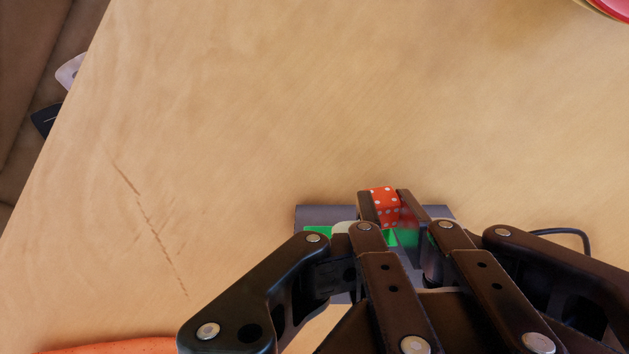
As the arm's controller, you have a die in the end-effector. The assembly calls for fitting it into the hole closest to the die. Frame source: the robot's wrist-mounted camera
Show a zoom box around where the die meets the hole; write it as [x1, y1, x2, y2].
[340, 160, 450, 270]
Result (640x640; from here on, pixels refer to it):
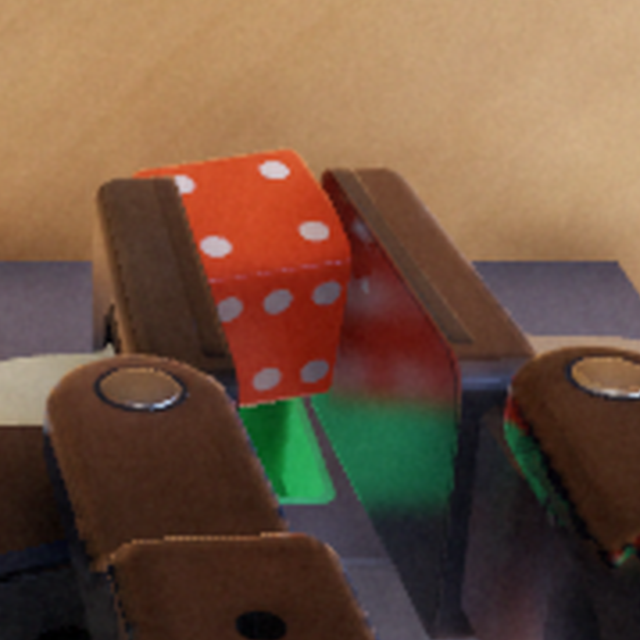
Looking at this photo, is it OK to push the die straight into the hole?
No. Tilt the die's rear end 8° further from the camera, pivoting on its leading end. Twist it 12° clockwise, as seen from its rear end. Shift the die 3 mm further from the camera. Then slide it straight in.
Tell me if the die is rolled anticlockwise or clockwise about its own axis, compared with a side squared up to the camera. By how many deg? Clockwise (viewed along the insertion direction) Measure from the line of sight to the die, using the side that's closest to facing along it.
Anticlockwise, 26°
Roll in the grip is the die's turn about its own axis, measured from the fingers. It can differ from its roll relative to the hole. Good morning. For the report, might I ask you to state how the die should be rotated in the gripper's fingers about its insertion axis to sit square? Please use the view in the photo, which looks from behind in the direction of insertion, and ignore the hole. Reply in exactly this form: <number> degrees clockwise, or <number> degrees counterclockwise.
11 degrees clockwise
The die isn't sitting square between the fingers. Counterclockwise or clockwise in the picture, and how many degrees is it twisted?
Counterclockwise, 11°
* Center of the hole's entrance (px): [218, 442]
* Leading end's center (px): [228, 349]
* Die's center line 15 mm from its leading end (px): [245, 210]
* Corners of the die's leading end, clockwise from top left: [113, 305], [278, 279], [349, 396], [173, 426]
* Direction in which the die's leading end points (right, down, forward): [0.02, 0.82, 0.58]
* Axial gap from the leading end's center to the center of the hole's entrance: 12 mm
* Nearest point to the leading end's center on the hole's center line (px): [231, 329]
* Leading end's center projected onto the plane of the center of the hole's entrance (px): [215, 463]
